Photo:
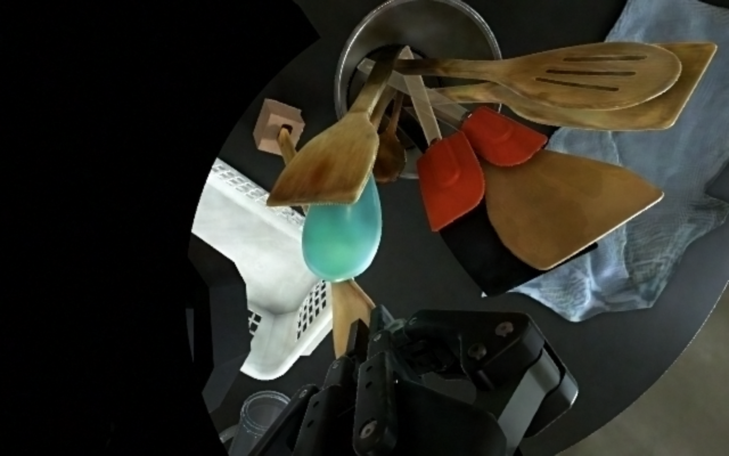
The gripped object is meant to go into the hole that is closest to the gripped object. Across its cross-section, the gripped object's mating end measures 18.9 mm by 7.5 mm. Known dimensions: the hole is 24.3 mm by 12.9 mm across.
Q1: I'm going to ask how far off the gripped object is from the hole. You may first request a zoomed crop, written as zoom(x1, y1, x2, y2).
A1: zoom(230, 60, 350, 180)
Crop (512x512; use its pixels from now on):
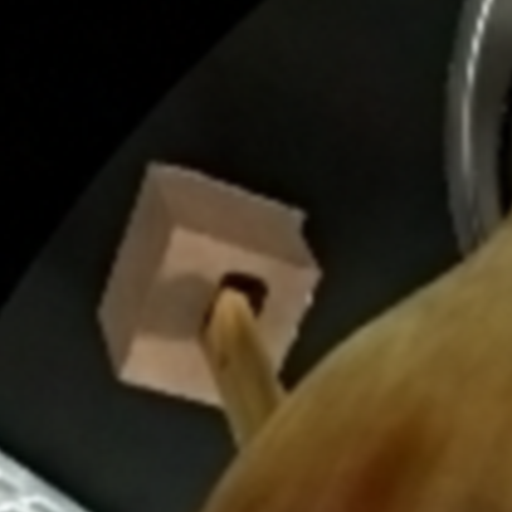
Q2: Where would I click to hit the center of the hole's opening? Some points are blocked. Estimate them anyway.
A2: x=232, y=315
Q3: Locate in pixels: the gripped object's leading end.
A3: x=221, y=319
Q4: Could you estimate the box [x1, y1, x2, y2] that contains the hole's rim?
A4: [197, 272, 267, 356]
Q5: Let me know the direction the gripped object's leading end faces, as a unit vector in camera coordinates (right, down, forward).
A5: [-0.35, -0.70, 0.62]
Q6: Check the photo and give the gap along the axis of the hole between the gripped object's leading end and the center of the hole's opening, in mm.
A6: 4.2 mm
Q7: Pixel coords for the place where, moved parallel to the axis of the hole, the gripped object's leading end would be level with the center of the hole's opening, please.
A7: x=218, y=310
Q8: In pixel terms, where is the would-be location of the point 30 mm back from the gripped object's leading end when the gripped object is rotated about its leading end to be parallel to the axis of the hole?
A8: x=246, y=381
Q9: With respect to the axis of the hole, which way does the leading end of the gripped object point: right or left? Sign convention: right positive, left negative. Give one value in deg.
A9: 1
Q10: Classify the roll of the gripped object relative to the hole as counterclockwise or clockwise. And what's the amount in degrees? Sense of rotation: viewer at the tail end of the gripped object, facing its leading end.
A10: Counterclockwise, 1 degree
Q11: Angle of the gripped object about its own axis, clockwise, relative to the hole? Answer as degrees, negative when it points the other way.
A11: -1
